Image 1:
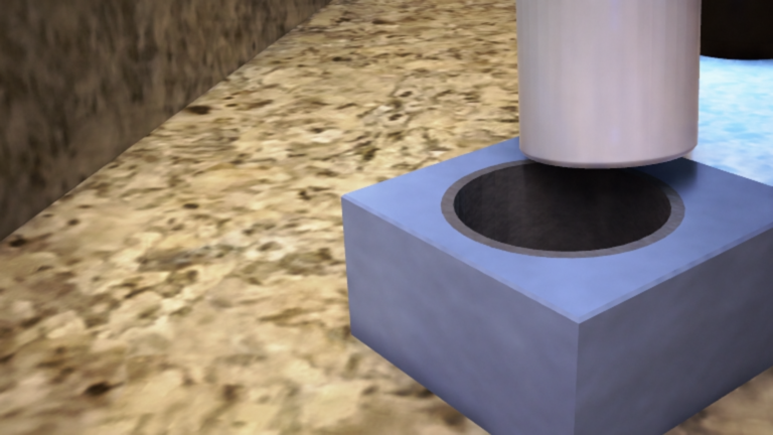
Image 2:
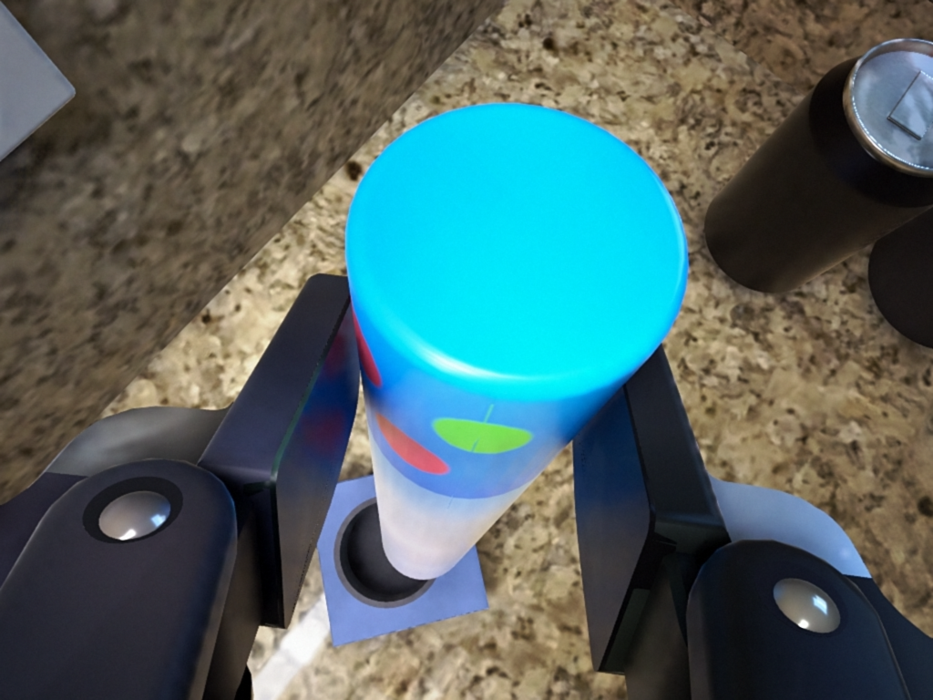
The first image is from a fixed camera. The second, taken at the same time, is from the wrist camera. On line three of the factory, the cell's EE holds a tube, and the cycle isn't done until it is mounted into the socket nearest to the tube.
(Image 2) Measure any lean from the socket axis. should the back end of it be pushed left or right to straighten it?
left
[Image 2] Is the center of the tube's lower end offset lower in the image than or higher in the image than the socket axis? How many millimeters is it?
6.0 mm higher
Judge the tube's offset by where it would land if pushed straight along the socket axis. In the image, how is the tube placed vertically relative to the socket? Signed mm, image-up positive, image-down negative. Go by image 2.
+6.0 mm
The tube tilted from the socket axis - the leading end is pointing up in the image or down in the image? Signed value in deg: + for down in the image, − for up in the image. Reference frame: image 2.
9
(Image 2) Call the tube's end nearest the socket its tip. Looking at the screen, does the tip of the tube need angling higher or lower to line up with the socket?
Higher
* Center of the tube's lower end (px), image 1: (607, 150)
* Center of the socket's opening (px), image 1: (560, 202)
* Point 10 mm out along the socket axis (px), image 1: (562, 153)
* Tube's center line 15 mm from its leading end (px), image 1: (605, 74)
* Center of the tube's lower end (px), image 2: (424, 535)
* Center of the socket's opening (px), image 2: (389, 550)
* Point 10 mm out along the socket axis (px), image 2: (387, 551)
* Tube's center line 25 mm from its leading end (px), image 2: (426, 526)
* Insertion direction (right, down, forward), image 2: [-0.05, 0.25, 0.97]
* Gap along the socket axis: 5.6 mm
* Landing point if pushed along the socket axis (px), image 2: (424, 535)
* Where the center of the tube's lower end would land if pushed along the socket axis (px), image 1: (605, 176)
